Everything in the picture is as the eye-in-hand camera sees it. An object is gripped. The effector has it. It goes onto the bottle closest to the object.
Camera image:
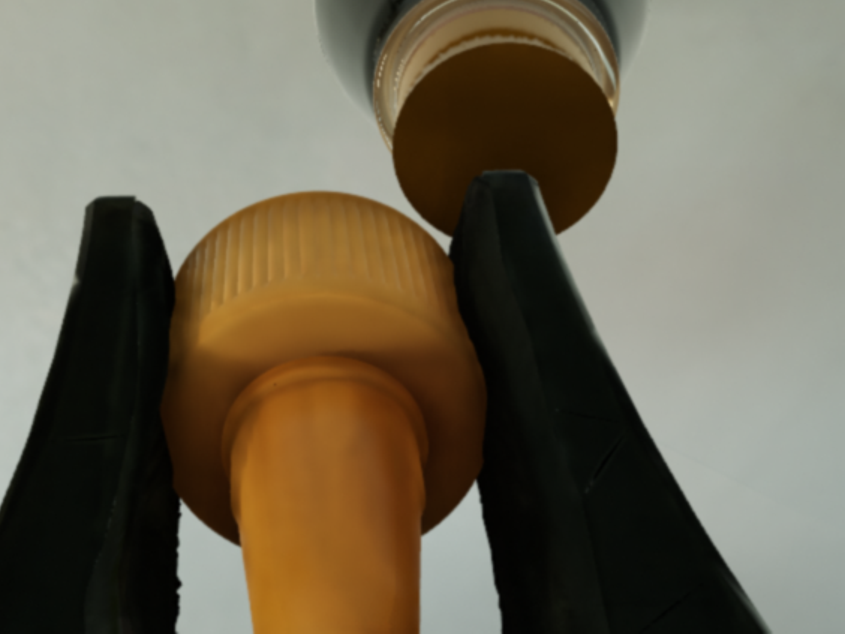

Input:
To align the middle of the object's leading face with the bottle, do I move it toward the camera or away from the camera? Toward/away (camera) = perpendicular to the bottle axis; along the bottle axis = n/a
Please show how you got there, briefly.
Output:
Leading end at (316, 324), bottle at (503, 149)
Gap along the axis ≈ 21.3 mm
Pushed straight on, it lands at (331, 233)
Its miss has a component of 87.7 px away from the camera
Scale that way ≈ 7.81 px/mm
Offset = 87.7 / 7.81 = 11.2 mm
Answer: Toward
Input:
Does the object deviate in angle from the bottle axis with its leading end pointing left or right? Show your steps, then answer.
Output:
Leading end at (316, 324)
30 mm back along its center line: (329, 519)
If it were straight, that would be at (283, 518)
The difference has a component of 46.1 px right
At about 12.57 px/mm, that's 46.1 / 12.57 = 3.7 mm
Its rear end leans asin(3.7 / 30) = 7° that way, so its leading end points left
Answer: Left
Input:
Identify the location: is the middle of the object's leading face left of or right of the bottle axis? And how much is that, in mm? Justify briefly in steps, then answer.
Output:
Leading end at (316, 324), bottle at (503, 149)
Gap along the axis ≈ 21.3 mm
Pushed straight on, it lands at (331, 233)
Its miss has a component of 169.9 px left
Scale that way ≈ 8.62 px/mm
Offset = 169.9 / 8.62 = 19.7 mm
Answer: Left, 19.7 mm
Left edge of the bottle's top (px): (391, 147)
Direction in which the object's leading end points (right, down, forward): [0.00, -0.42, 0.91]
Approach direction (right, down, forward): [0.12, -0.42, 0.90]
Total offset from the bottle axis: 22.7 mm
